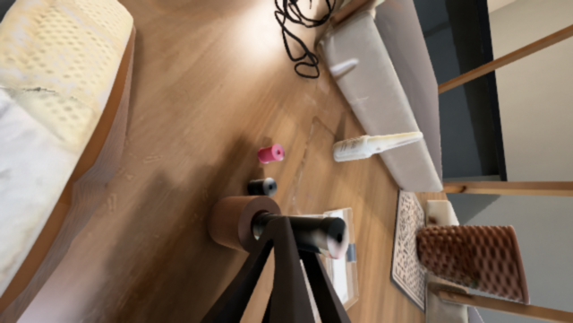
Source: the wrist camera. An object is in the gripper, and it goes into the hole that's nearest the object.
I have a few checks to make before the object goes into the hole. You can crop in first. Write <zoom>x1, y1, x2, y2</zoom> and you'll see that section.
<zoom>200, 150, 340, 290</zoom>
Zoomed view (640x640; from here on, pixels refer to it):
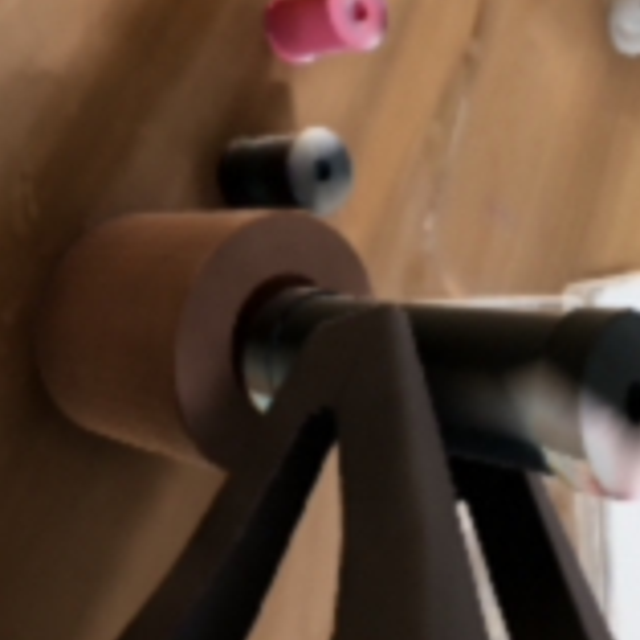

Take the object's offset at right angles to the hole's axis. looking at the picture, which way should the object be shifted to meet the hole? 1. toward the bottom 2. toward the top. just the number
2

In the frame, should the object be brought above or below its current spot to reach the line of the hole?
Above
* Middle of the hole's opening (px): (286, 341)
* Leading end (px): (293, 353)
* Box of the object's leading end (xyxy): [241, 288, 340, 421]
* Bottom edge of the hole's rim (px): (274, 413)
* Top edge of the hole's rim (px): (297, 273)
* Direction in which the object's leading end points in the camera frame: [-0.70, 0.14, 0.70]
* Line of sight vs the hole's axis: 39°
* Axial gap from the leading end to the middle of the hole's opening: 2.8 mm
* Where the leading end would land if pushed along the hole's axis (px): (282, 352)
